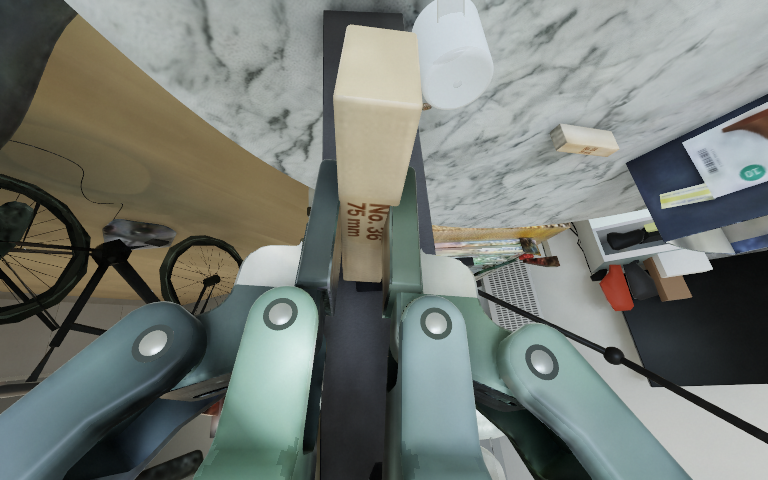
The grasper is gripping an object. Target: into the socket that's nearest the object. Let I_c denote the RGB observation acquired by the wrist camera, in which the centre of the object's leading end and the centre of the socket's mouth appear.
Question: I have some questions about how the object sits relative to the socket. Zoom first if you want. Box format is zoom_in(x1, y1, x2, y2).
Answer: zoom_in(200, 30, 500, 330)
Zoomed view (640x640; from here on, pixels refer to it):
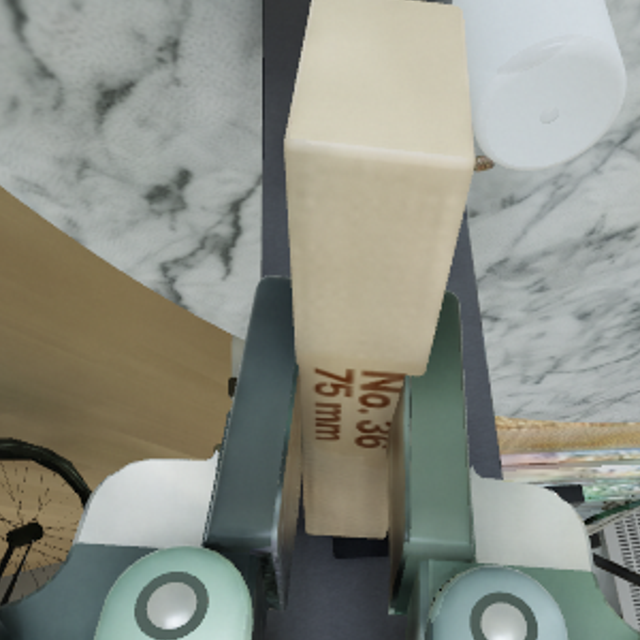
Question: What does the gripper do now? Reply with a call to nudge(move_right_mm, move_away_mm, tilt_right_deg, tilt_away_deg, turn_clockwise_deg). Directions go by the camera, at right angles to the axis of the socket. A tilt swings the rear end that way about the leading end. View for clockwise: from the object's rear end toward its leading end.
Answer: nudge(5.2, 0.6, 0, -10, -6)
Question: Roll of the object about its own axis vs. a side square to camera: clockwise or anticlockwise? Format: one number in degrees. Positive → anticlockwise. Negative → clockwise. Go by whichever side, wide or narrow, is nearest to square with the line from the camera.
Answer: 1
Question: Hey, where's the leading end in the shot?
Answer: (349, 477)
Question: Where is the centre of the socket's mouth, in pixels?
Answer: (375, 486)
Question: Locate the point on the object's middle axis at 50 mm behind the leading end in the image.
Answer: (366, 281)
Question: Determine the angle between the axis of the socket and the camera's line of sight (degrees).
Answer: 17°
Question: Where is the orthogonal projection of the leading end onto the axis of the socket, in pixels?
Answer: (377, 477)
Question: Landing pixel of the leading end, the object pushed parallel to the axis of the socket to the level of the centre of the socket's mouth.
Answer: (349, 486)
